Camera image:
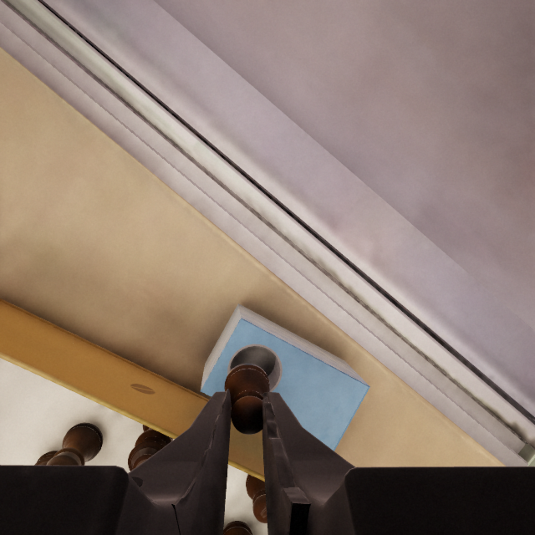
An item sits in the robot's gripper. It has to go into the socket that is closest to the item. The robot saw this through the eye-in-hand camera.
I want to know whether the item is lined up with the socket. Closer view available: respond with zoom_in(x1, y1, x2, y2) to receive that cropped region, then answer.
zoom_in(190, 320, 320, 450)
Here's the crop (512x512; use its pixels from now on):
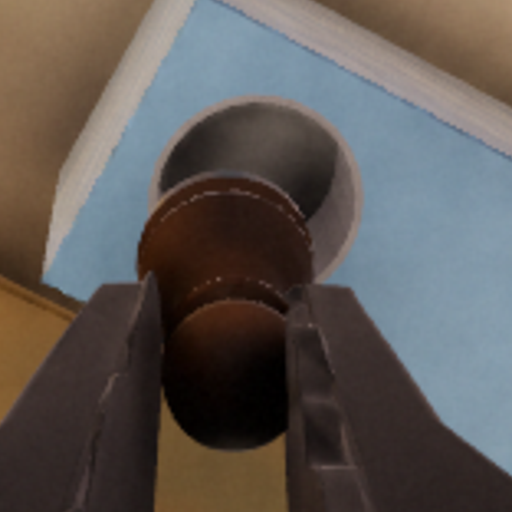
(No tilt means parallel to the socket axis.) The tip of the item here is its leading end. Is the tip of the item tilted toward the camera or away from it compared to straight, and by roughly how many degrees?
Toward the camera, 6.5°
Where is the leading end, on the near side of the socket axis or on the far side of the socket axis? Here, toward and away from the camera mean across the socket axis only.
near side
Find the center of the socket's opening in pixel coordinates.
(256, 201)
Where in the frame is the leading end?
(224, 246)
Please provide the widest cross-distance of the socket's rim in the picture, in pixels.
200
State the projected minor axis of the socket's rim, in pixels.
194
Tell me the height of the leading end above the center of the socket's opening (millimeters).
17.5
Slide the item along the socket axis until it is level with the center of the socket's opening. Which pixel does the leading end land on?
(216, 191)
